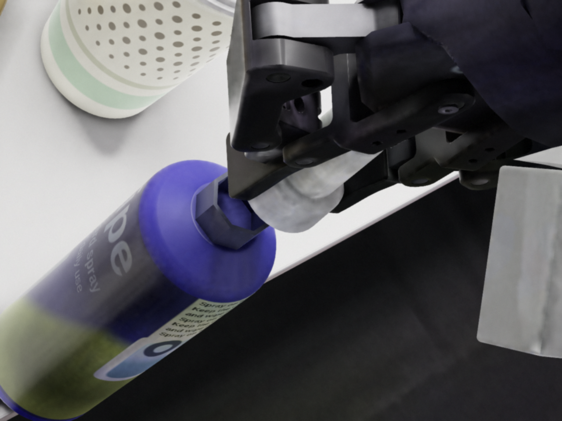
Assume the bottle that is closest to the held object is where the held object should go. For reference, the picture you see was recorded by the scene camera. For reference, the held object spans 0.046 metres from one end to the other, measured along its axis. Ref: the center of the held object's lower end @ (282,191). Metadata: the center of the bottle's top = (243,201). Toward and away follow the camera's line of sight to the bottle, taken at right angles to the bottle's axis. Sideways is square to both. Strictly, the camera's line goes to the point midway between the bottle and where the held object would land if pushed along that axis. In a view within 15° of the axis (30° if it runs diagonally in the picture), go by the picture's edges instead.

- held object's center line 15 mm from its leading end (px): (307,170)
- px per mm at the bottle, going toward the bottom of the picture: 3.1
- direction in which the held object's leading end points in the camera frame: [-0.51, 0.41, 0.76]
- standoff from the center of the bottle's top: 15 mm
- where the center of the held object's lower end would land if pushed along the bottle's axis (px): (258,210)

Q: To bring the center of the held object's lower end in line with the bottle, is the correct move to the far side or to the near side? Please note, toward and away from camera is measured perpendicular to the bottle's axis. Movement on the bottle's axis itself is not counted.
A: near side
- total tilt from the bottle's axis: 1 degree
